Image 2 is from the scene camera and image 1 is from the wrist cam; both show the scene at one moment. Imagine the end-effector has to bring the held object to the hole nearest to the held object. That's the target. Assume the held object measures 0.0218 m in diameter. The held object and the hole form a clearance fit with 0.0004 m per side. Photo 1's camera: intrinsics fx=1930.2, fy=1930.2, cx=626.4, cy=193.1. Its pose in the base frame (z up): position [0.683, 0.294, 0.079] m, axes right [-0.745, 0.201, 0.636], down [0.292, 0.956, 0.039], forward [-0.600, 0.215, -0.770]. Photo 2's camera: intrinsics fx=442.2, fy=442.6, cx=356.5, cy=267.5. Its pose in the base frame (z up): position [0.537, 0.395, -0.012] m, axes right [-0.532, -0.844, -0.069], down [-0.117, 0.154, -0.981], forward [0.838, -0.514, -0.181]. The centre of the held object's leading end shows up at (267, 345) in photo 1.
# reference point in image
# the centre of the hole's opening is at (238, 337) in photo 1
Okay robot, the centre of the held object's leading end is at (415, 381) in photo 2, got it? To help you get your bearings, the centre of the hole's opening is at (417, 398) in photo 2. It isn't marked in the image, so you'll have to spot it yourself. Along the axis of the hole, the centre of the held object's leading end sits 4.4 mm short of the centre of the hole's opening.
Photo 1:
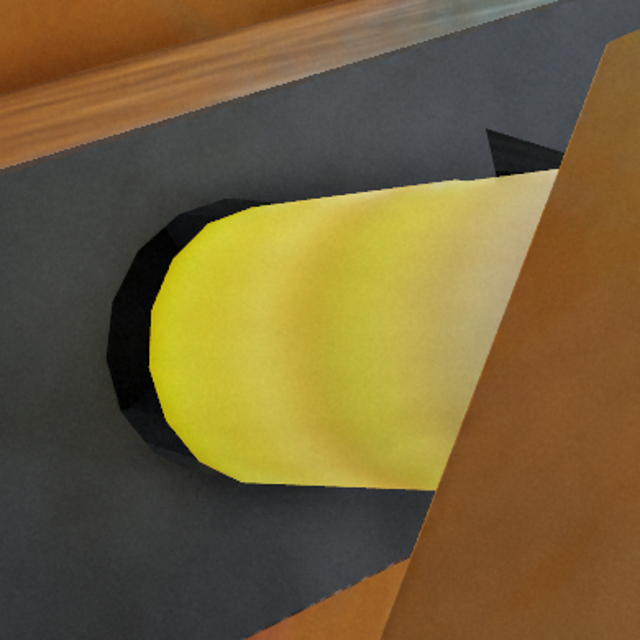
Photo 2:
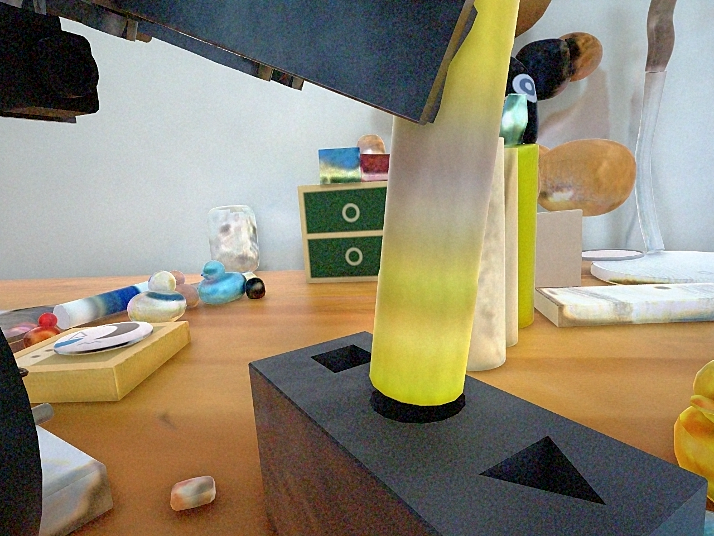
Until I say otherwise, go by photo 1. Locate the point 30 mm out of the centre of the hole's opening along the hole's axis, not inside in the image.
(443, 378)
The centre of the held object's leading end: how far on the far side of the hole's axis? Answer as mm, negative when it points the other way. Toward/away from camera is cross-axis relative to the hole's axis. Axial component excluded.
0.3
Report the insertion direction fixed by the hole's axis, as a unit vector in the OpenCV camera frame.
[-0.64, -0.04, 0.77]
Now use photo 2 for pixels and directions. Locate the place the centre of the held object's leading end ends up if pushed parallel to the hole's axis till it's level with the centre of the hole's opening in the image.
(416, 398)
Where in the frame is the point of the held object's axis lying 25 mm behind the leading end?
(427, 280)
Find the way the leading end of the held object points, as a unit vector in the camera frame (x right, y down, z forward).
[-0.07, 0.97, 0.24]
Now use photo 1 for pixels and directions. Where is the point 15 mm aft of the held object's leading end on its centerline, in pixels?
(382, 339)
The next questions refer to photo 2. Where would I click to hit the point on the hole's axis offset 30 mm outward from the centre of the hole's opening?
(411, 276)
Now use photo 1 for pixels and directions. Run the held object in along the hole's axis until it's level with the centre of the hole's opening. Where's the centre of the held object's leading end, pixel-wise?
(240, 339)
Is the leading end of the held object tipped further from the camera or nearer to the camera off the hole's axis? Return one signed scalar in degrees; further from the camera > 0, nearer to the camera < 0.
-4
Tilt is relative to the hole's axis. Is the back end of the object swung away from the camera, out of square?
Yes
